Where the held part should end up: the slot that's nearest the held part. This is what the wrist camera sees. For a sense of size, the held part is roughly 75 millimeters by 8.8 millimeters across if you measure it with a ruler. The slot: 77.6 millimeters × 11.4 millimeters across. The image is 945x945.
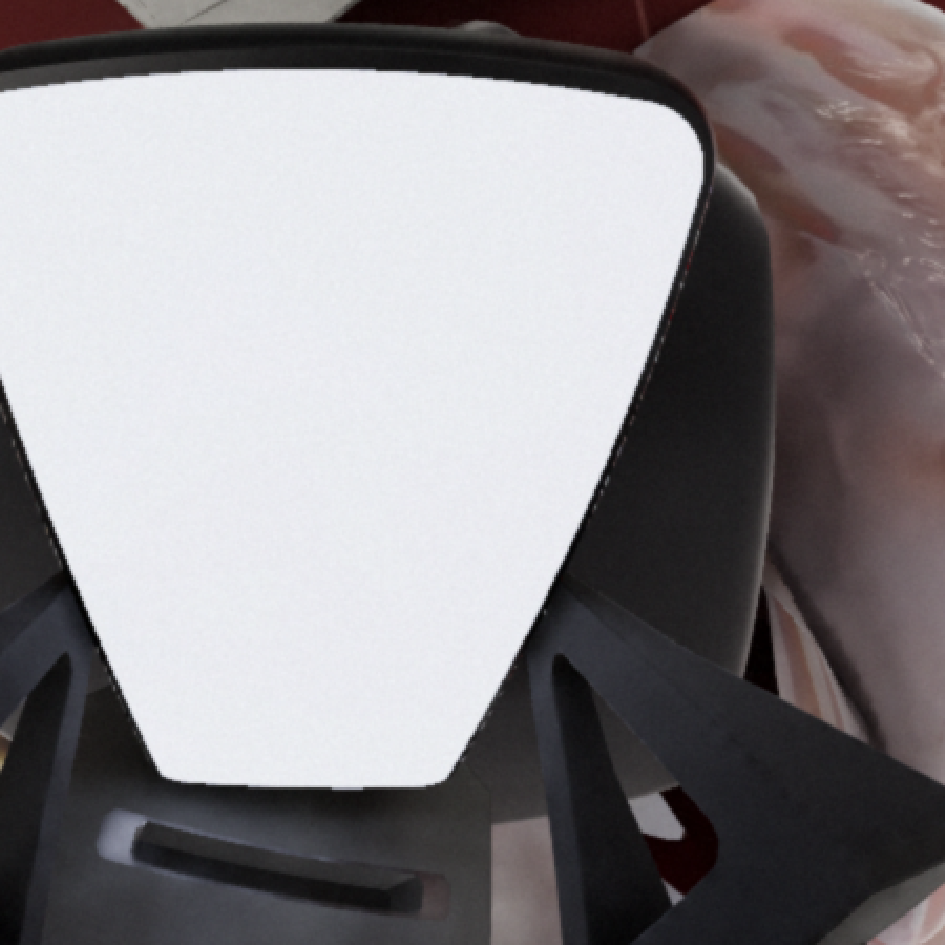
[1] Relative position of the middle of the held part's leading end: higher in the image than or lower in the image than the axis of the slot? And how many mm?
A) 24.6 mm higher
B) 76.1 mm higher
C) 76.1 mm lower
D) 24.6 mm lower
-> A
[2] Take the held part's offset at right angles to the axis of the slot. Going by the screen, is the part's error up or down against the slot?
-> The error is up on the screen.
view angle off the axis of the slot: 21°
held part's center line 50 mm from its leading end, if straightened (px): (383, 689)
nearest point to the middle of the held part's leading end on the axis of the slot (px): (297, 866)
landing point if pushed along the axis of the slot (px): (291, 787)
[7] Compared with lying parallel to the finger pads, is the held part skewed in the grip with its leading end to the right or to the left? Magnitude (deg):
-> right, 1°
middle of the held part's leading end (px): (303, 775)
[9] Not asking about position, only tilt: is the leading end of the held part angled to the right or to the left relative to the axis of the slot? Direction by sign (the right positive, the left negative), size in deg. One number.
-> 18
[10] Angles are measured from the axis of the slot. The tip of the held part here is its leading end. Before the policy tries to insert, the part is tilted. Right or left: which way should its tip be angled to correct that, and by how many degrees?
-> Left, 18 degrees
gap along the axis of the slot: 9.7 mm
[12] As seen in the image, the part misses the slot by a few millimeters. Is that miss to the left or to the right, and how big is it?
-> To the right, 2.2 mm
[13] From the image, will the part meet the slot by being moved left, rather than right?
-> Yes
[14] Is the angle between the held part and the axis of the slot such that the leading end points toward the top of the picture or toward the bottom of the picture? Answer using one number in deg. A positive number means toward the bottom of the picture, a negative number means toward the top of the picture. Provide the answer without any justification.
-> -1
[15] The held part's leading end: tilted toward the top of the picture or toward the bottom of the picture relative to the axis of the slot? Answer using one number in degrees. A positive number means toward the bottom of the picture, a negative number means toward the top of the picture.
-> -1
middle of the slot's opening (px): (284, 874)
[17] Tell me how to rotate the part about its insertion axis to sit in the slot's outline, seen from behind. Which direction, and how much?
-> Clockwise, 6 degrees
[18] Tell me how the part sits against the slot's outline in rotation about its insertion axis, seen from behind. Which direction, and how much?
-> Counterclockwise, 6 degrees
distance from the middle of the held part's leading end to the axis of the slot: 24.7 mm
